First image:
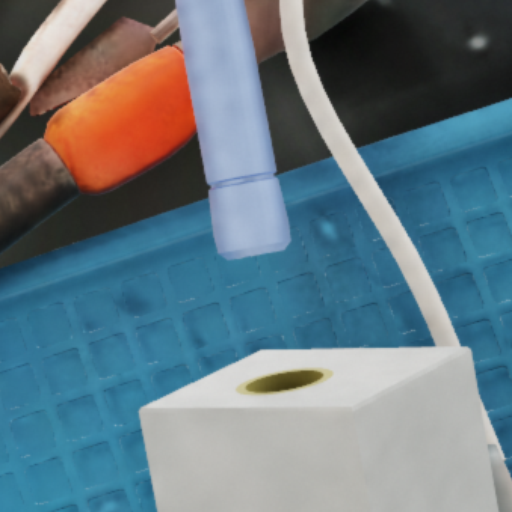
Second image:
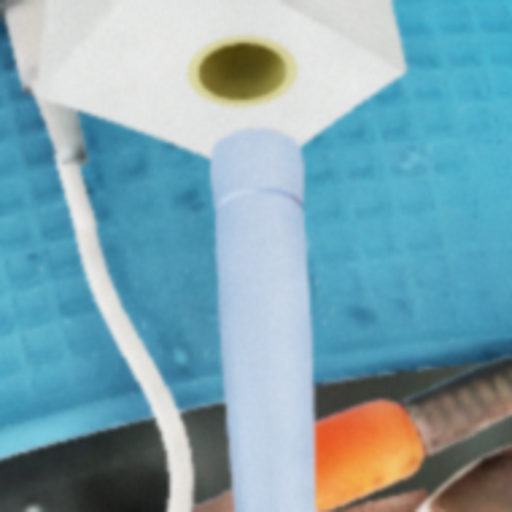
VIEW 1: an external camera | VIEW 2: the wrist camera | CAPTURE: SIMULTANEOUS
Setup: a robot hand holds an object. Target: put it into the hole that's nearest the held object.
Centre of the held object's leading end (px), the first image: (256, 255)
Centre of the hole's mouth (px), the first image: (284, 381)
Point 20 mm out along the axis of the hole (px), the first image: (260, 251)
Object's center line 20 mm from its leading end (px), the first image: (231, 121)
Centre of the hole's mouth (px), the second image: (242, 72)
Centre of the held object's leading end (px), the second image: (255, 145)
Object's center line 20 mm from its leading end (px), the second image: (262, 271)
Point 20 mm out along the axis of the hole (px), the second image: (248, 161)
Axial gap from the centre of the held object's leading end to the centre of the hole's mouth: 20.2 mm
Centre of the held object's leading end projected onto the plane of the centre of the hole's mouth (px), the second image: (248, 56)
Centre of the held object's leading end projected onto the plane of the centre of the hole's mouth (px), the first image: (279, 387)
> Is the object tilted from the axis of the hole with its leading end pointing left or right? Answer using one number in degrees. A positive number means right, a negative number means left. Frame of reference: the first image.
0
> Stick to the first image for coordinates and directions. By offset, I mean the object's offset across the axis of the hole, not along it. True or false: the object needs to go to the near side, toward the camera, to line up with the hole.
False
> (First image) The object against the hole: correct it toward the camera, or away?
away
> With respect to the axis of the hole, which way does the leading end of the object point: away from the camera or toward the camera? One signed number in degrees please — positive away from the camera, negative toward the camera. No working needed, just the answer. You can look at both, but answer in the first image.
-11
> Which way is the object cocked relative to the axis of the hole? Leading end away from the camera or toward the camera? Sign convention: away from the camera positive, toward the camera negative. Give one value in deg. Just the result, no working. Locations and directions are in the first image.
-11
